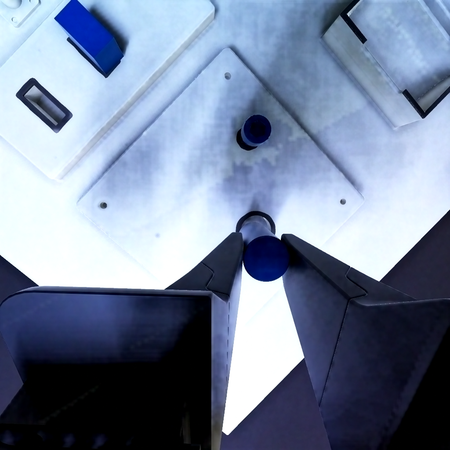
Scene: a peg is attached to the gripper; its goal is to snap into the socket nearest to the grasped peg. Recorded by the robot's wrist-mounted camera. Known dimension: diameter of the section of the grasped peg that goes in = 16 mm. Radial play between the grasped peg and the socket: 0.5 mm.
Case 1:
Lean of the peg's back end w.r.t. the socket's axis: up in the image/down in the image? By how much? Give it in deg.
1° up
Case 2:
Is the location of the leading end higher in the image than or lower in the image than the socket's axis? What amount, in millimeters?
2.4 mm lower
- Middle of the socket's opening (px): (256, 231)
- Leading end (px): (253, 237)
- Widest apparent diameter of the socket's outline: 32 px
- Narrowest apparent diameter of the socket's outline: 30 px
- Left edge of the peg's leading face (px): (238, 237)
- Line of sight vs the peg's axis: 10°
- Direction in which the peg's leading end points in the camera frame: [0.02, -0.10, 0.99]
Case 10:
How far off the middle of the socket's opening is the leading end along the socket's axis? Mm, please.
Can't tell exactly when looking along the axis: probably 0 to 15 mm. A side view would settle it.
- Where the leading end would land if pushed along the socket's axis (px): (251, 235)
